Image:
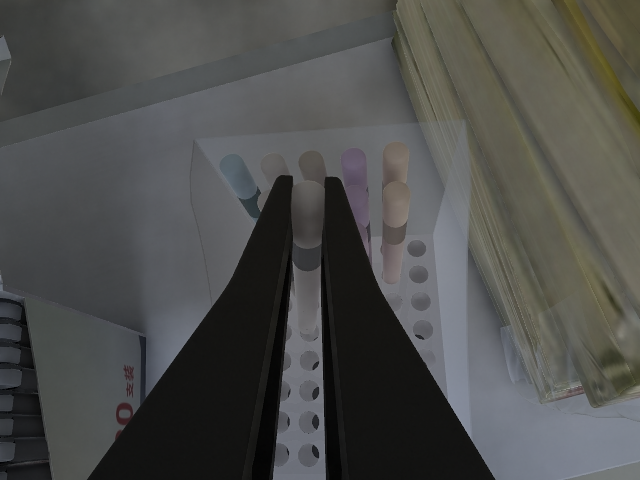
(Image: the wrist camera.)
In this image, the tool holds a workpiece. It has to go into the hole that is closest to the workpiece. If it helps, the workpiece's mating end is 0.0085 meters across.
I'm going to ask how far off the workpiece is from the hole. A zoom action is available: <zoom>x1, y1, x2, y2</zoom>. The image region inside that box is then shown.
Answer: <zoom>250, 280, 350, 380</zoom>
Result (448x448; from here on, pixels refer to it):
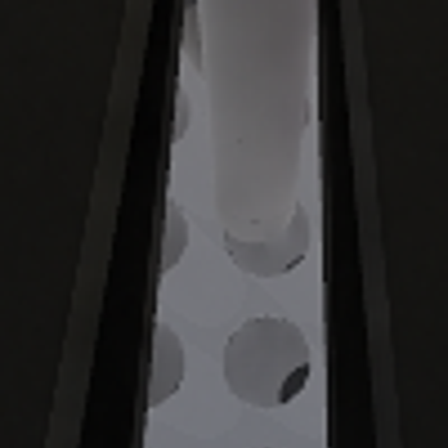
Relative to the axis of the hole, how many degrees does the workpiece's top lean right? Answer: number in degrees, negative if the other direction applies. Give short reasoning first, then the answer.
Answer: Bottom at [254, 205]
50 mm back along its center line: [256, 87]
If it were straight, that would be at [164, 96]
The difference has a component of 90.5 px right
At about 11.7 px/mm, that's 90.5 / 11.7 = 7.7 mm
Its top leans asin(7.7 / 50) = 9° that way, so its bottom points left
So: 9
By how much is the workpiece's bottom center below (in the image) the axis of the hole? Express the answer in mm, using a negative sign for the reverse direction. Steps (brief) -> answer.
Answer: Bottom at [254, 205], hole at [267, 232]
Gap along the axis ≈ 7.4 mm
Pushed straight in, it lands at [265, 218]
Its miss has a component of 14.5 px up in the image
Scale that way ≈ 9.16 px/mm
Offset = 14.5 / 9.16 = 1.6 mm
So: -1.6
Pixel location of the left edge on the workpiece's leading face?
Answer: [214, 205]
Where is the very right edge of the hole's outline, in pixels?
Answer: [311, 231]
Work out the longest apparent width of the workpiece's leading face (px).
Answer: 80 px
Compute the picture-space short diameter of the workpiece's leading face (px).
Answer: 78 px
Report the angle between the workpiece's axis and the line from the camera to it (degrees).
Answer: 11°
